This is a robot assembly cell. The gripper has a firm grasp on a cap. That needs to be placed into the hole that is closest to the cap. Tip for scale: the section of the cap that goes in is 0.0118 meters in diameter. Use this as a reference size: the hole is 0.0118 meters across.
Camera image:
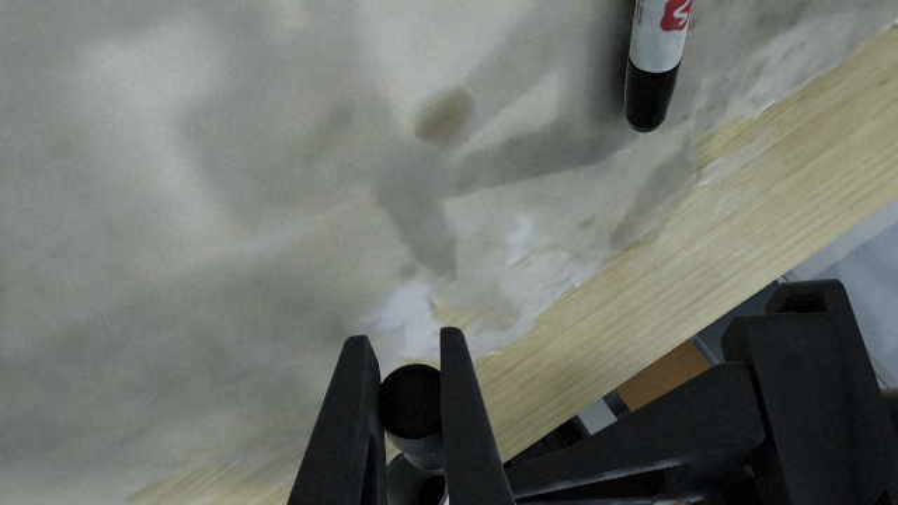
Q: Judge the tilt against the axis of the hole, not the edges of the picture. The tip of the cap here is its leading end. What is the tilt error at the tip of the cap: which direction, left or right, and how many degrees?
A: Left, 8.2°
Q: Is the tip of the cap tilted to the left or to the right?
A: The tip is tilted to the left.
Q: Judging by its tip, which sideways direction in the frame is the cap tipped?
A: Left
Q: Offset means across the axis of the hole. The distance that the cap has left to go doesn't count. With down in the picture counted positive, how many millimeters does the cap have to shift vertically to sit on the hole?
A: 7.8 mm
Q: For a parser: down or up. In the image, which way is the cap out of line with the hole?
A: up
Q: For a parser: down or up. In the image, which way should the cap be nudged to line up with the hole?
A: down
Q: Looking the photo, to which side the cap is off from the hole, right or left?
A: Right
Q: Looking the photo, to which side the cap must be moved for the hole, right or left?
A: Left
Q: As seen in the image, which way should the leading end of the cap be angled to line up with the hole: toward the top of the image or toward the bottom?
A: top
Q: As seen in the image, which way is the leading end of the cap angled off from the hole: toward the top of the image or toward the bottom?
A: bottom
